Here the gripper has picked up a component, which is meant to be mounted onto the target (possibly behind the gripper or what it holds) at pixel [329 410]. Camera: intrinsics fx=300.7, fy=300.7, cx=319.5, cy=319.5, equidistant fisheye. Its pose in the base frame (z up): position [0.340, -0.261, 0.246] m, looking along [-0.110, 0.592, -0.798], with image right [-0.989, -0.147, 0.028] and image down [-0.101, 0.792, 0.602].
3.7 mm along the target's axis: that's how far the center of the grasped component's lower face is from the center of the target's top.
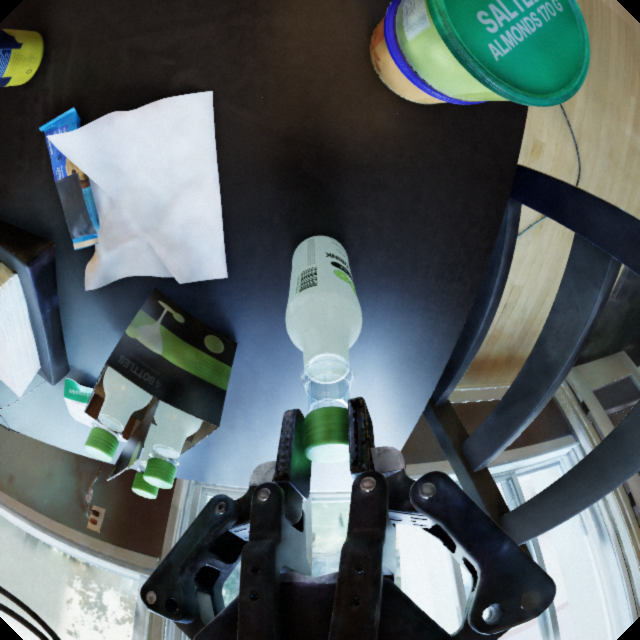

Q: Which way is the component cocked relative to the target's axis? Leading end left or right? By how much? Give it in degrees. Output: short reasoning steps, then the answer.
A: Leading end at [330, 420]
10 mm back along its center line: [331, 439]
If it were straight, that would be at [332, 438]
The difference has a component of 0.5 px left
At about 2.25 px/mm, that's 0.5 / 2.25 = 0.2 mm
Its tail end leans asin(0.2 / 10) = 1° that way, so its leading end points right
Final answer: Right, 1°

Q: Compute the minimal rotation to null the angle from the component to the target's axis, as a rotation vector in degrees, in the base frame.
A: [4, -1, 0]

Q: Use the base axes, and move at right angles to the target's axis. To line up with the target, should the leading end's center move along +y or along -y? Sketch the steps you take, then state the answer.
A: Move right ≈ -0.4 mm, along [-0.98, -0.21, 0.00]
Move farther from the camera ≈ -2.4 mm, along [-0.21, 0.98, 0.00]
y: -0.4 × -0.21 + -2.4 × 0.98 = -2.3 mm
Final answer: -y

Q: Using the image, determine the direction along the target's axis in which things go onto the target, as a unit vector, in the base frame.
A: [0.00, 0.00, -1.00]
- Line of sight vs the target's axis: 54°
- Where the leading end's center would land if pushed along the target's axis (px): [330, 413]
